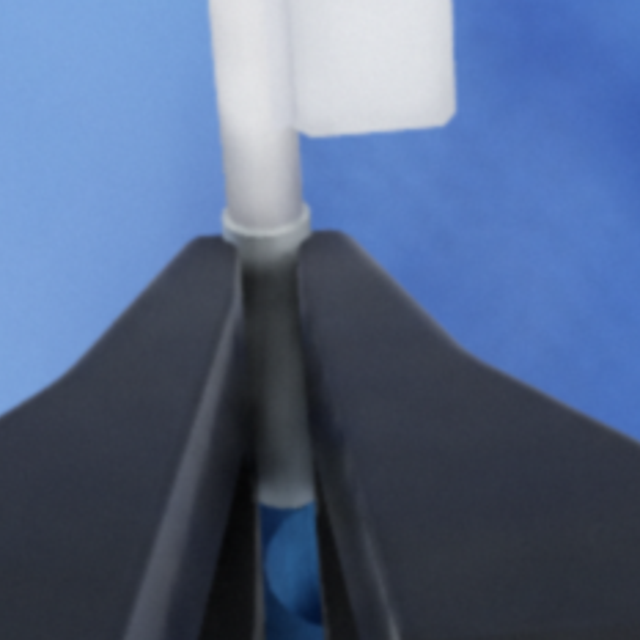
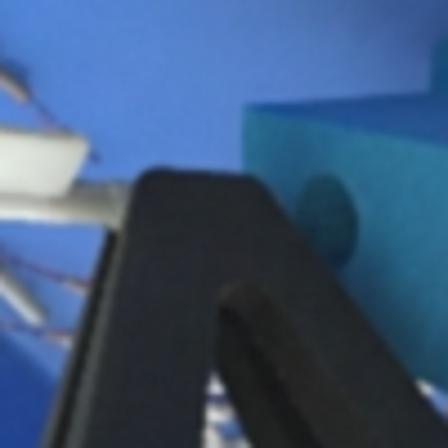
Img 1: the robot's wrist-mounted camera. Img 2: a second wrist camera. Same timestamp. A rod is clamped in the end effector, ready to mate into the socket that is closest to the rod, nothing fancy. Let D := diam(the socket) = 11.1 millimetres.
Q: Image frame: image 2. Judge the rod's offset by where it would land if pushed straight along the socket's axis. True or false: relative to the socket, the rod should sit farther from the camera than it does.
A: False

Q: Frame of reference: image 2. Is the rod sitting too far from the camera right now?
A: Yes

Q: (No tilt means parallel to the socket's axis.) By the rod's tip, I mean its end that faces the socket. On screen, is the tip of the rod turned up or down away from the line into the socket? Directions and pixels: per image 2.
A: down

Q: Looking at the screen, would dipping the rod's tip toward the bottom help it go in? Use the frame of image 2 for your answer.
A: No

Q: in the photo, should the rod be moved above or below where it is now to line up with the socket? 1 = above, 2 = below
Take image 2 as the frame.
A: 2

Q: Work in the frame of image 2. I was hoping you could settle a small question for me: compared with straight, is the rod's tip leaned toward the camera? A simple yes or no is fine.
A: Yes

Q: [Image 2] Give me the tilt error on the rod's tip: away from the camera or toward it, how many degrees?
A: Toward the camera, 5.1°

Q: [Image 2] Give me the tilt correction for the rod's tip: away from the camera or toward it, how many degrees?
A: Away from the camera, 5.1°
